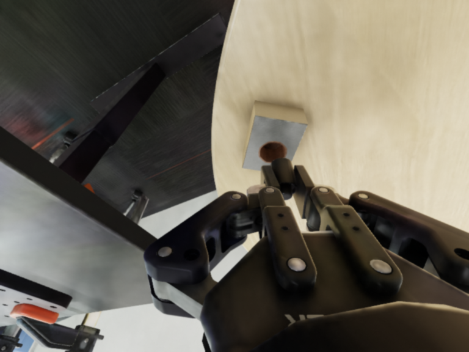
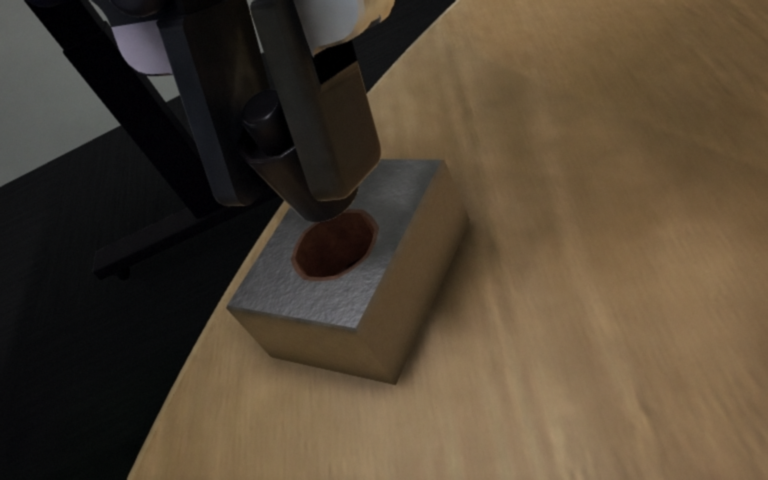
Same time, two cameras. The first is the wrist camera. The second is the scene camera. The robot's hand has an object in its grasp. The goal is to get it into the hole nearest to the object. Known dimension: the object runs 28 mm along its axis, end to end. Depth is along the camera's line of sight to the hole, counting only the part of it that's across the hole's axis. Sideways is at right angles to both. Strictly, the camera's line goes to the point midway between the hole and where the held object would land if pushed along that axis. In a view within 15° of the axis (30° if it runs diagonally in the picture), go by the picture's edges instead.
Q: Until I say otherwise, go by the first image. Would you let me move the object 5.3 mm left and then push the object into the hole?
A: Not yet. Tilt the object's back end 9° closer to the camera, pivoting on its leading end. Then make that move, and guide it straight in.
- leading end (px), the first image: (281, 164)
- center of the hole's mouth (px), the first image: (272, 152)
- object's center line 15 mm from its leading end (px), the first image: (283, 180)
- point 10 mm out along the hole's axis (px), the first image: (273, 161)
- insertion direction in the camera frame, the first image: [0.06, -0.70, 0.71]
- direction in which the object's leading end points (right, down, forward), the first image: [0.02, -0.80, 0.60]
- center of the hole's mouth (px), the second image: (334, 243)
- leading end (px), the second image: (327, 193)
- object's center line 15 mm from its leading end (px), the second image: (294, 150)
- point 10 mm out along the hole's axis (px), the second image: (315, 215)
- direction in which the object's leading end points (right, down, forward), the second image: [0.37, 0.53, 0.76]
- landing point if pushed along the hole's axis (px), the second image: (354, 238)
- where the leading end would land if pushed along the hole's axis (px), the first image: (279, 151)
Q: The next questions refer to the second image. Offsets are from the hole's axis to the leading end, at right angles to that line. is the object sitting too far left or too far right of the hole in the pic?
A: too far right
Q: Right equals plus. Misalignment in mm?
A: 4.8 mm
